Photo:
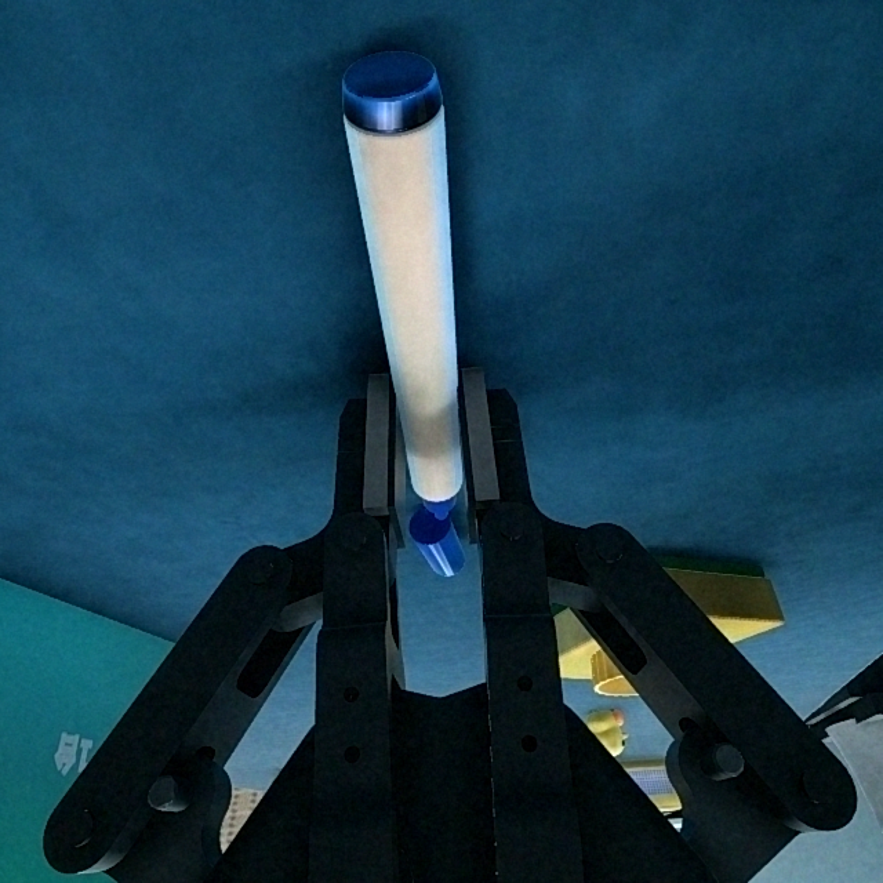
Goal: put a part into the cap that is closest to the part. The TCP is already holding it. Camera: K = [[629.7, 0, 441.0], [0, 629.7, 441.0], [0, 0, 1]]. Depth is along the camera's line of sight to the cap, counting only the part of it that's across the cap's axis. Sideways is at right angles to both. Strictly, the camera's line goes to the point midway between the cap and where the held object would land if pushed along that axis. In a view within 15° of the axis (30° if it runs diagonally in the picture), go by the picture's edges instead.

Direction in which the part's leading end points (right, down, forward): [0.05, 0.55, 0.83]
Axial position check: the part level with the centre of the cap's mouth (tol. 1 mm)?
No
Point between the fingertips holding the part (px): [429, 415]
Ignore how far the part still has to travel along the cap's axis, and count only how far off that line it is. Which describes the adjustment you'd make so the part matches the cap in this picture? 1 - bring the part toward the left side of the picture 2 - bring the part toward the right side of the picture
1
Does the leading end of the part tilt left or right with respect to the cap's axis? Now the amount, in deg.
Left, 8.4°
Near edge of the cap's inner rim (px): [437, 541]
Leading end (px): [441, 514]
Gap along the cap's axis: 6.5 mm
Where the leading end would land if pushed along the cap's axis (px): [445, 522]
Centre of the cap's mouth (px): [429, 524]
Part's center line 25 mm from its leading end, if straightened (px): [423, 476]
